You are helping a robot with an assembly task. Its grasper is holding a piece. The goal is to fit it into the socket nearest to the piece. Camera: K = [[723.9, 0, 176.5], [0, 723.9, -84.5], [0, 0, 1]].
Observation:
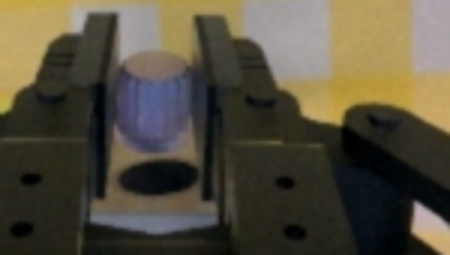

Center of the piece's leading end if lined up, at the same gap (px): (156, 135)
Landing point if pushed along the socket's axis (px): (156, 171)
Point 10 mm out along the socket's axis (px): (156, 131)
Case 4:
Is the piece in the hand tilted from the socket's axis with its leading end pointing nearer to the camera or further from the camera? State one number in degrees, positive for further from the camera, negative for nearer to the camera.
12.8
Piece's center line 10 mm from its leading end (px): (155, 90)
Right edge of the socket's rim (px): (200, 173)
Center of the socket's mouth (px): (159, 176)
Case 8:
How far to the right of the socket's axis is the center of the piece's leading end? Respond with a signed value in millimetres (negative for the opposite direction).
-0.5
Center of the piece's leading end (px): (154, 131)
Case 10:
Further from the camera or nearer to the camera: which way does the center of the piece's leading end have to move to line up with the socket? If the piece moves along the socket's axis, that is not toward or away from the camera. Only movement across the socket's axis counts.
Nearer
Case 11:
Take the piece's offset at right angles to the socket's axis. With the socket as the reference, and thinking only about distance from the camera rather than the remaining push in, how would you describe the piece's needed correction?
Closer to the camera
